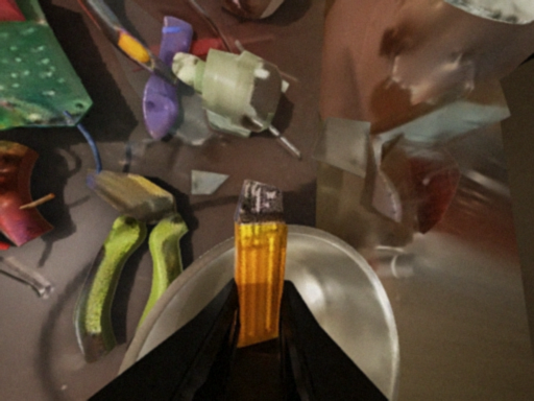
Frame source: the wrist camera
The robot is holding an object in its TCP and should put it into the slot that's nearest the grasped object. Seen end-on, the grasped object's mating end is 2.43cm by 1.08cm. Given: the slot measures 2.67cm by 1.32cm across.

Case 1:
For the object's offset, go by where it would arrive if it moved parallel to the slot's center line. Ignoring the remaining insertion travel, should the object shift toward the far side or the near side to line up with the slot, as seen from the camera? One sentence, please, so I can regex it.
It should shift toward the far side.
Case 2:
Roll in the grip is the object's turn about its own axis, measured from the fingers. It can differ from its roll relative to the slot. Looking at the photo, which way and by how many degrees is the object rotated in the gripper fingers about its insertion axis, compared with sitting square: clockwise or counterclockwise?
counterclockwise, 19°
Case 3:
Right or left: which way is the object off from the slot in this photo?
It's off to the left.
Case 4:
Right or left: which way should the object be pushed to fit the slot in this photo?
It should be pushed to the right.
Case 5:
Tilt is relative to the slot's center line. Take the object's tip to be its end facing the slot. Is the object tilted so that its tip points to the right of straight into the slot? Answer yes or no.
yes
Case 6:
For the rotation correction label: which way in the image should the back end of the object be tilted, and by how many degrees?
Right, 14°
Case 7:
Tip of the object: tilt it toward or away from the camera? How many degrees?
Away, 2°
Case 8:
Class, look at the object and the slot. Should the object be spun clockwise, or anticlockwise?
clockwise
